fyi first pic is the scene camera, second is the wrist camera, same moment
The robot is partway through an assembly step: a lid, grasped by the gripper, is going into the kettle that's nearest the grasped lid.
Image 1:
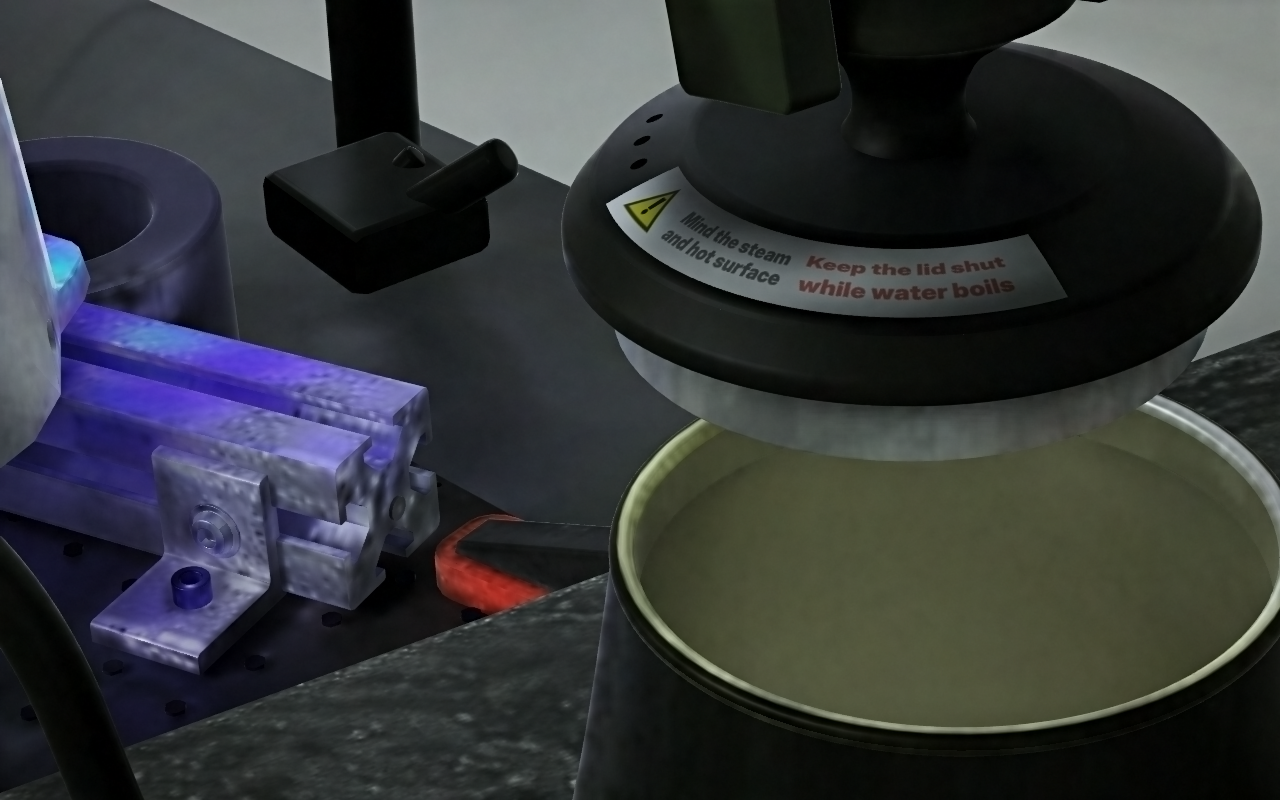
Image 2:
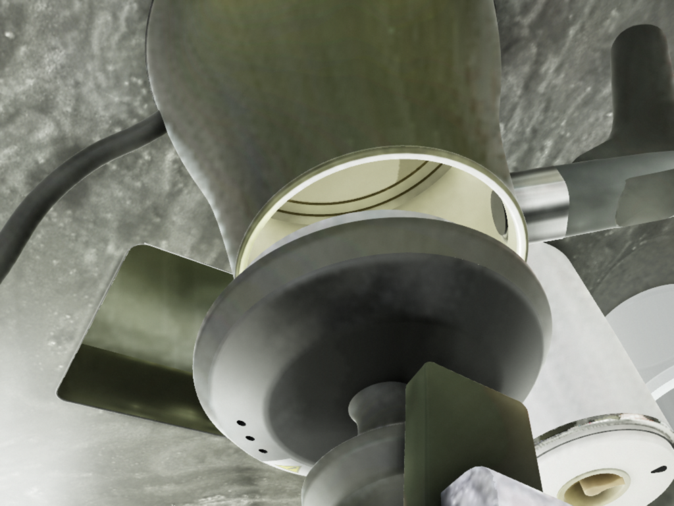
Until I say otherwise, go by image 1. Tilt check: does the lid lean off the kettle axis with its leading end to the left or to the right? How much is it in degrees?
0°
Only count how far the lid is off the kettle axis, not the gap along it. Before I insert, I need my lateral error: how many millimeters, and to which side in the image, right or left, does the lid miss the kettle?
5.3 mm, left
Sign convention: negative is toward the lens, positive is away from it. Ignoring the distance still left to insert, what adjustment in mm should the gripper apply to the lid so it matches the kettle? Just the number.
-10.4
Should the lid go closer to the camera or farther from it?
Closer
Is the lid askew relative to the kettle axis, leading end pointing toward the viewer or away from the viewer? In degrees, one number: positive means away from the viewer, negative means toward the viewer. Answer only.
0
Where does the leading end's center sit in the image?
(909, 305)
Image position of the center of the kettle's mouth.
(953, 529)
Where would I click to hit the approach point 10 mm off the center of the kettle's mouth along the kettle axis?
(954, 457)
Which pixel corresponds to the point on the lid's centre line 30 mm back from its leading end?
(908, 72)
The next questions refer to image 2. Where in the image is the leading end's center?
(367, 327)
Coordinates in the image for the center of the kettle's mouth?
(384, 279)
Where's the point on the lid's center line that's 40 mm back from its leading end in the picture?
(400, 478)
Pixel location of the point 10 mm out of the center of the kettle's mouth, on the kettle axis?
(391, 304)
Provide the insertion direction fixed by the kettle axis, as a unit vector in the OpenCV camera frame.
[-0.13, -0.63, 0.76]
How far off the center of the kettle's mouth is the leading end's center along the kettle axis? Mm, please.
24.2 mm
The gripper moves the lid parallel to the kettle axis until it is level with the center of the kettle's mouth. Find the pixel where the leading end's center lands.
(352, 261)
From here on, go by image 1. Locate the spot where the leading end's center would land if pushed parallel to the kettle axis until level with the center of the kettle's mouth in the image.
(909, 480)
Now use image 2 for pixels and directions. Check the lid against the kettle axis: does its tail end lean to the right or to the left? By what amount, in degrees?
0°
